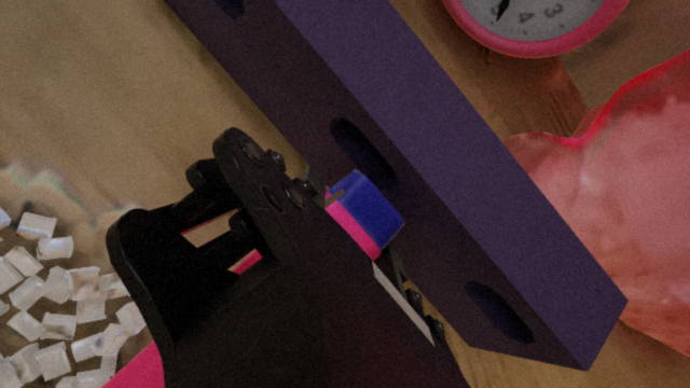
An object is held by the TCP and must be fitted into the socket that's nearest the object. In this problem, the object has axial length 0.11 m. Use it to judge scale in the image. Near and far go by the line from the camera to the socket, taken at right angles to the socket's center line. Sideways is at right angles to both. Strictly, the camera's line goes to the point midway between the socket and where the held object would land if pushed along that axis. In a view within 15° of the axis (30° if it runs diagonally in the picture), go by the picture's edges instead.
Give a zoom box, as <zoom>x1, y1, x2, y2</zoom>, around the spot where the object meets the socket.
<zoom>240, 50, 490, 300</zoom>
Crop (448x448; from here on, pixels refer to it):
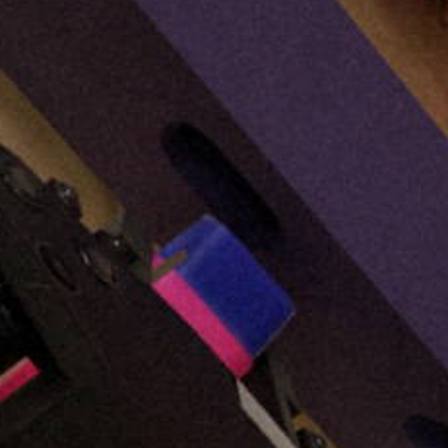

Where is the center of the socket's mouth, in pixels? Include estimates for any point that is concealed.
(221, 189)

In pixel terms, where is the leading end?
(250, 264)

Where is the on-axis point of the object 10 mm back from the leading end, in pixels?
(208, 304)

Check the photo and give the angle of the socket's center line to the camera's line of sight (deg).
62°

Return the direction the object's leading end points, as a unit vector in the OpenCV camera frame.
[0.72, -0.68, 0.15]

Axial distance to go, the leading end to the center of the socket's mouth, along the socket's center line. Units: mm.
6.3 mm

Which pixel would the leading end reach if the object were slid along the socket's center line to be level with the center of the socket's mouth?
(272, 240)

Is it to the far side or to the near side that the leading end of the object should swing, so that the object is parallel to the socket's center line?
far side

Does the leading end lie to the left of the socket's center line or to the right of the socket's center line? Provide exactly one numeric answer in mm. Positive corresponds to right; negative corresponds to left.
12.8

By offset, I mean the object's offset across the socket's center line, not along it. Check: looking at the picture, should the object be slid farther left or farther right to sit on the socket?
Farther left
